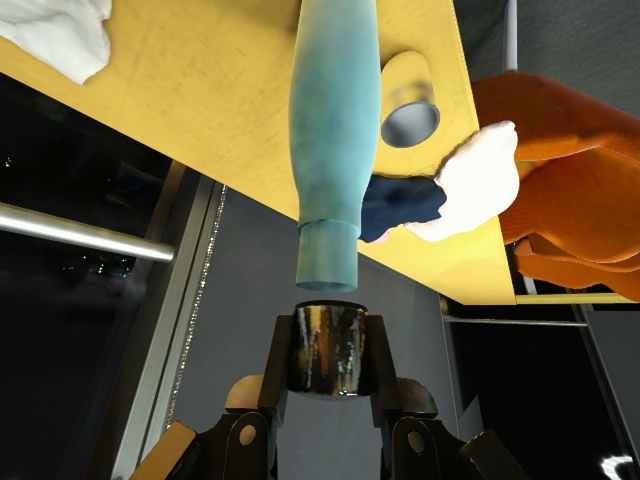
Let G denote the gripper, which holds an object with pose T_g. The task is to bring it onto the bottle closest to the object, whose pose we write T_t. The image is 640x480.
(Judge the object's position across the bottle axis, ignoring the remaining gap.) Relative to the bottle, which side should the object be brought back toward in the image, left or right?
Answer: Left
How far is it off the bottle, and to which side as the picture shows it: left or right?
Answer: 2.8 mm to the right
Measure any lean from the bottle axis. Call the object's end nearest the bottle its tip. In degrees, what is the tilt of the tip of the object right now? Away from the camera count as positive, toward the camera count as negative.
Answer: +10°
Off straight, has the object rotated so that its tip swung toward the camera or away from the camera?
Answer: Away from the camera
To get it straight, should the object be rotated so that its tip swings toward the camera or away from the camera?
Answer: Toward the camera
